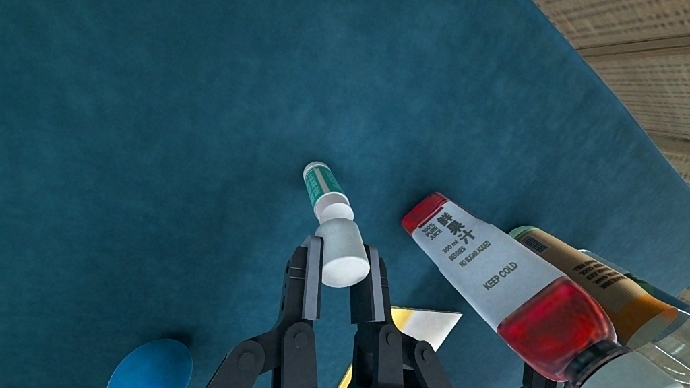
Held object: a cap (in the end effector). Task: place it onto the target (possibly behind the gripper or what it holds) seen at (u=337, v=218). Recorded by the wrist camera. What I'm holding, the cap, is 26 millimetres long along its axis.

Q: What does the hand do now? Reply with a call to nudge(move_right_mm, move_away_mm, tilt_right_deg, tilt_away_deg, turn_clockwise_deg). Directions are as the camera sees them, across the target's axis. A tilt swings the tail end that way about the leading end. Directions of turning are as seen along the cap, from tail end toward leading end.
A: nudge(3.4, 0.2, 9, -12, 0)
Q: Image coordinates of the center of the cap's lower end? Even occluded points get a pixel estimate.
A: (337,233)
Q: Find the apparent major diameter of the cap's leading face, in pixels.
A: 44 px
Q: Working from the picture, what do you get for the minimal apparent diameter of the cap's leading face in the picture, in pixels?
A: 30 px
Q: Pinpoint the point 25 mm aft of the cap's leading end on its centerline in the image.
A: (344,272)
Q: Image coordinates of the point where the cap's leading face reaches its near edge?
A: (329,219)
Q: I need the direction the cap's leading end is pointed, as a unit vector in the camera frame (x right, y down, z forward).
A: [-0.17, -0.62, 0.77]
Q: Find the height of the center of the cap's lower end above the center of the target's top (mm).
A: 14.3 mm
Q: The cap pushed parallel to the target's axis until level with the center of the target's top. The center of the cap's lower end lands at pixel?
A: (331,220)
